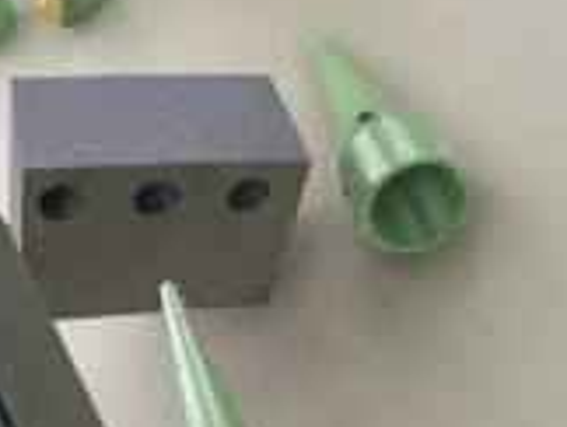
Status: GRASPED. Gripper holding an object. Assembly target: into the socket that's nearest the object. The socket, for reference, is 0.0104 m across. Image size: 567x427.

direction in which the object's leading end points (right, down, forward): [-0.28, -0.79, 0.55]
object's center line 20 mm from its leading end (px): (189, 355)
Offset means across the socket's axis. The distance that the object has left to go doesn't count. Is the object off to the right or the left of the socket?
It's off to the left.
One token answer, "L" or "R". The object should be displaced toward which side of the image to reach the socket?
R
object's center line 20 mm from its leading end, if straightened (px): (187, 355)
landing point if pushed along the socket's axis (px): (145, 206)
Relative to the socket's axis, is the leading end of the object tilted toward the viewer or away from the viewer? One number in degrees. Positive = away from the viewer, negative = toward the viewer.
-1
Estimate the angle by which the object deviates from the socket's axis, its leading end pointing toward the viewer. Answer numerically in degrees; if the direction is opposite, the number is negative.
1
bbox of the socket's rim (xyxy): [134, 181, 178, 215]
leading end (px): (166, 284)
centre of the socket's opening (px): (156, 198)
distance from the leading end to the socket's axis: 3 mm
